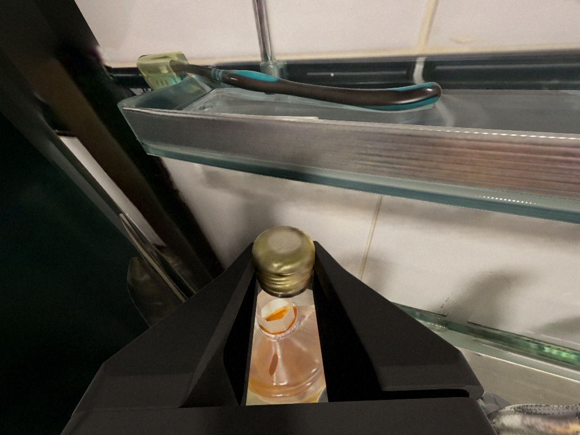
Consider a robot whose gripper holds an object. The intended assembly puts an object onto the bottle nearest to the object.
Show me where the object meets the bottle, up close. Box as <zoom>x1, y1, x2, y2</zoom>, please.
<zoom>200, 200, 350, 350</zoom>
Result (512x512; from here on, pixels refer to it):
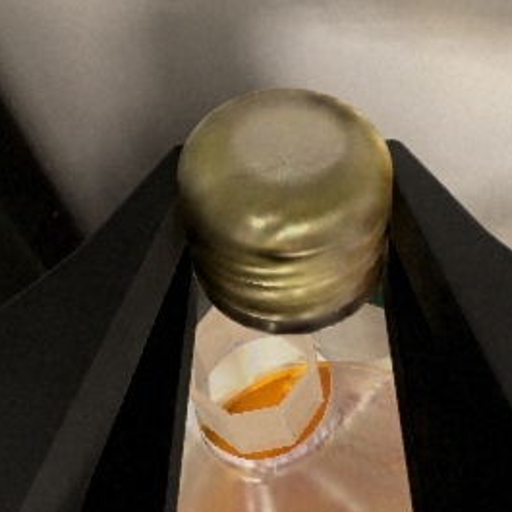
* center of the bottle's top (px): (249, 352)
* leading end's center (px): (289, 240)
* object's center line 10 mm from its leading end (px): (289, 202)
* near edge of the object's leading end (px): (318, 332)
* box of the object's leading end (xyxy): [190, 160, 388, 335]
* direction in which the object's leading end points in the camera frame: [-0.01, 0.69, 0.72]
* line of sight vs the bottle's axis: 26 degrees
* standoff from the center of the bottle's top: 2.99 cm
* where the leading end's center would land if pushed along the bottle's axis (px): (309, 332)
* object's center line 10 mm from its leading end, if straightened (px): (281, 201)
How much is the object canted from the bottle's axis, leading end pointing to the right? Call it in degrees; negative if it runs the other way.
-6
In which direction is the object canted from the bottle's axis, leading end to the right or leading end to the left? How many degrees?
left, 6 degrees
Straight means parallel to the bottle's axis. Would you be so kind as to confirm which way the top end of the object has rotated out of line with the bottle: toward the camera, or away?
Toward
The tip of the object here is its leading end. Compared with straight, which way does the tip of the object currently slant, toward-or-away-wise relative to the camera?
Away from the camera
